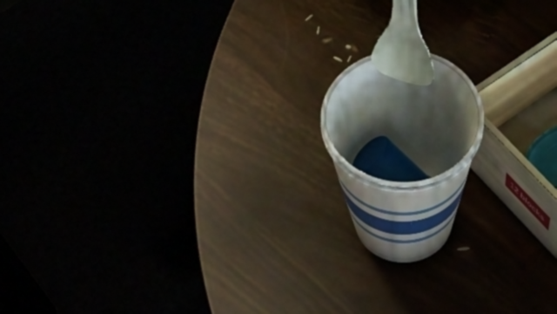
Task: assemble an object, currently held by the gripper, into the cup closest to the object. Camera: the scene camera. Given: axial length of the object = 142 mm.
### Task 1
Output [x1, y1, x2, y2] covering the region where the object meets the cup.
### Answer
[267, 0, 557, 290]
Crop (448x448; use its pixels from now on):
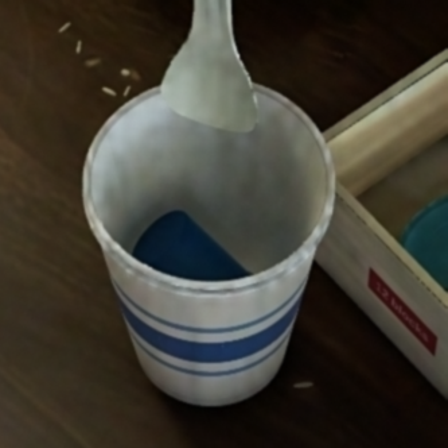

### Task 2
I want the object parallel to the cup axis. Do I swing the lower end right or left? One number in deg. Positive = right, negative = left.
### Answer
0

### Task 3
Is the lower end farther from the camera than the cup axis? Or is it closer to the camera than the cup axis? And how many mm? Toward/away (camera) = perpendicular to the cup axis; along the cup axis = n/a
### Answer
Farther, 3 mm

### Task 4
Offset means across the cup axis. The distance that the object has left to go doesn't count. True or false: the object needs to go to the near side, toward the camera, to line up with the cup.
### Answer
True

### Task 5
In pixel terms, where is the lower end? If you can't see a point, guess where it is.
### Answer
(214, 125)

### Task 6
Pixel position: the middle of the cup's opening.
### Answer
(208, 179)

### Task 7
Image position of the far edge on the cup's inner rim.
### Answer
(206, 81)

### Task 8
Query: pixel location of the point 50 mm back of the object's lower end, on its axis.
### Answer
(212, 36)

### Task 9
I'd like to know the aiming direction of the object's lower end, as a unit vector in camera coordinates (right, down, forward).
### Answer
[0.09, 0.52, 0.85]

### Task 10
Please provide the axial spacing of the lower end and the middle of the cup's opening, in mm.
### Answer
28 mm

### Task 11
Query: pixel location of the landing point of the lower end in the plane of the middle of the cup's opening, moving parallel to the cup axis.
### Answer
(215, 171)

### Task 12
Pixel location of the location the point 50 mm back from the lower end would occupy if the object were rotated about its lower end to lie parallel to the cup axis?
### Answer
(213, 37)
